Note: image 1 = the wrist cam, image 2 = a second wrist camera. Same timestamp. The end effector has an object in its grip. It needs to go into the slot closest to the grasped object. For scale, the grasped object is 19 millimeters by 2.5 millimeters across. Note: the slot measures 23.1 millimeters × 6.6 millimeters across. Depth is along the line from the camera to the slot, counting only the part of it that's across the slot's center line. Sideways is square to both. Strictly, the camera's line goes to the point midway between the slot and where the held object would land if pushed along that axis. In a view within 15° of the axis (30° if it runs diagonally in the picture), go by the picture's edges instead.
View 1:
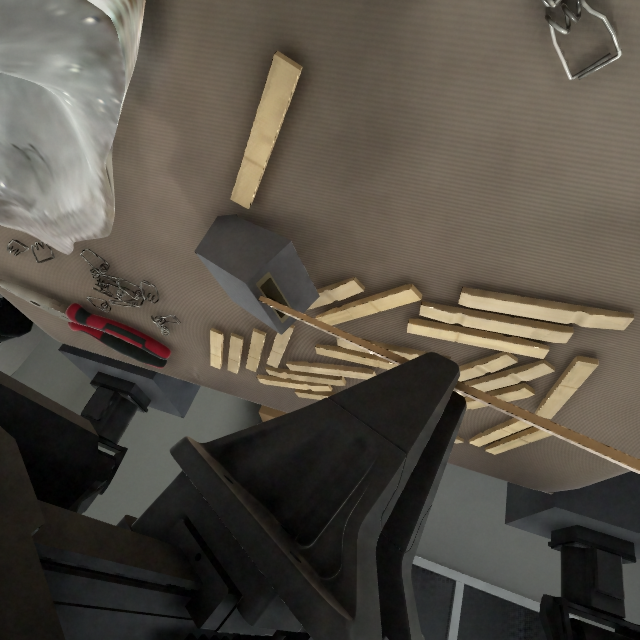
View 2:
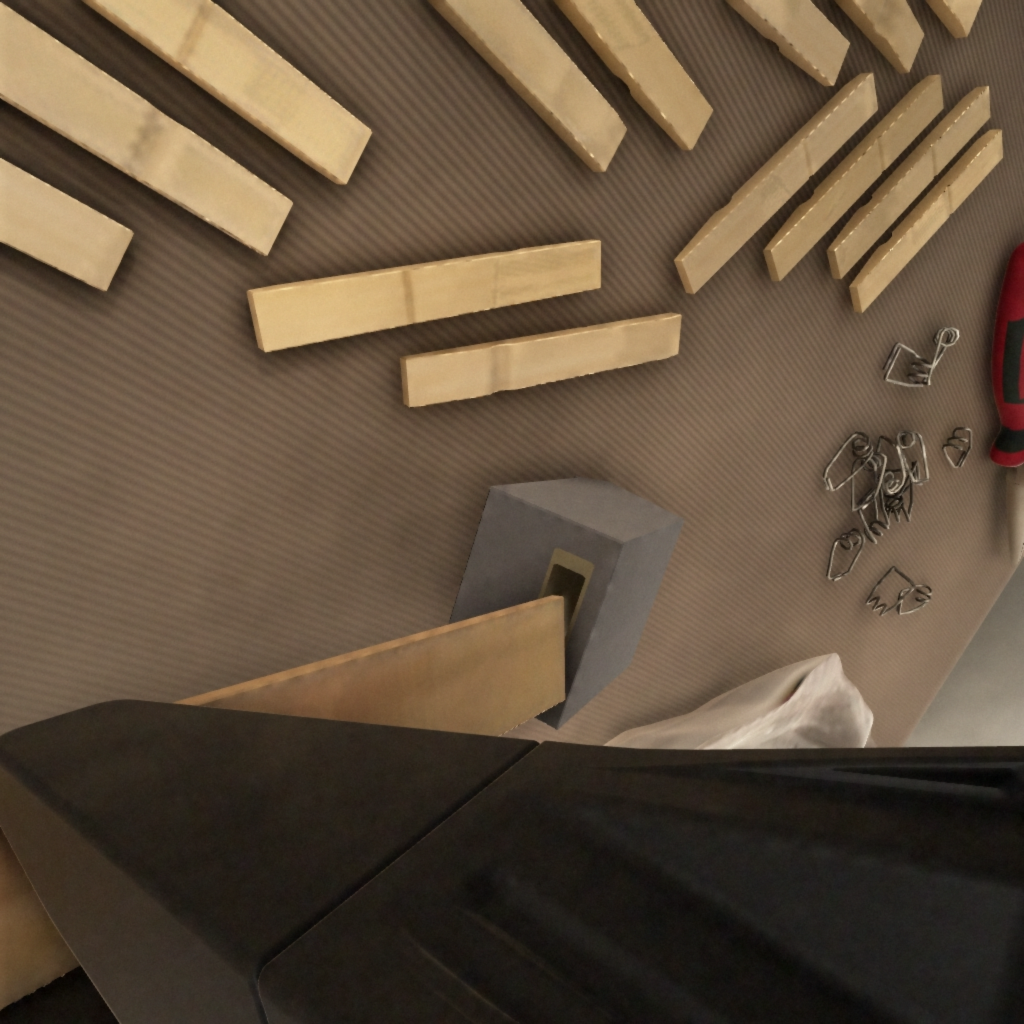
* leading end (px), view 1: [273, 304]
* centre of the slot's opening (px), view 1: [275, 298]
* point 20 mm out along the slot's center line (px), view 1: [303, 315]
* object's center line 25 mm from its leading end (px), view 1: [312, 322]
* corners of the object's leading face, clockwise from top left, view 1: [260, 294], [286, 308], [284, 313], [258, 300]
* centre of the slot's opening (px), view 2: [550, 626]
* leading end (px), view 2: [558, 647]
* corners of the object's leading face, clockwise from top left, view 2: [551, 595], [563, 595], [565, 700], [553, 698]
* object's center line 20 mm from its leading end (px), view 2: [497, 673]
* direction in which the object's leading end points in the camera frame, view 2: [0.53, -0.04, 0.84]
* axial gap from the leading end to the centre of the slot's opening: 3 mm
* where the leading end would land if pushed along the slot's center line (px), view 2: [565, 643]
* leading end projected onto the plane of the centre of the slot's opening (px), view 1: [268, 301]

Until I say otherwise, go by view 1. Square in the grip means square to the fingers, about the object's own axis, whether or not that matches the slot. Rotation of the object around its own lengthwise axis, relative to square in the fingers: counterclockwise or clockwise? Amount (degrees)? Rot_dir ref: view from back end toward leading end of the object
counterclockwise, 21°

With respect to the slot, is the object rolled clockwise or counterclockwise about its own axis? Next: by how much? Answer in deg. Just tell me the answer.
counterclockwise, 21°

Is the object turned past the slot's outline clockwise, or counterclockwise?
counterclockwise

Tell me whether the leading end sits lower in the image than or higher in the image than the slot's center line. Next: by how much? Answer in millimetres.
lower, 3 mm

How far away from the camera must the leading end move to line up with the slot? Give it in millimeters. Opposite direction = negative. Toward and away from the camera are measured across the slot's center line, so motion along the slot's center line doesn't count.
3

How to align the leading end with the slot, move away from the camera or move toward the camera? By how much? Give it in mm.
away, 3 mm

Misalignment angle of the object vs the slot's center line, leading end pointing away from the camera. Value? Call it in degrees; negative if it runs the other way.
-2

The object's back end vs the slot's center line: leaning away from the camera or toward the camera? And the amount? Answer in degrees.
away, 2°

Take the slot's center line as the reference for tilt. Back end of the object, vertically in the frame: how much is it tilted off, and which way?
6°, up

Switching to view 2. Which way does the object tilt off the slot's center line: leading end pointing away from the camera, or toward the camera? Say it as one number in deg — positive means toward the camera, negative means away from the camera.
4

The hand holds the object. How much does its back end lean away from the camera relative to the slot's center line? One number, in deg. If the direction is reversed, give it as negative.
4
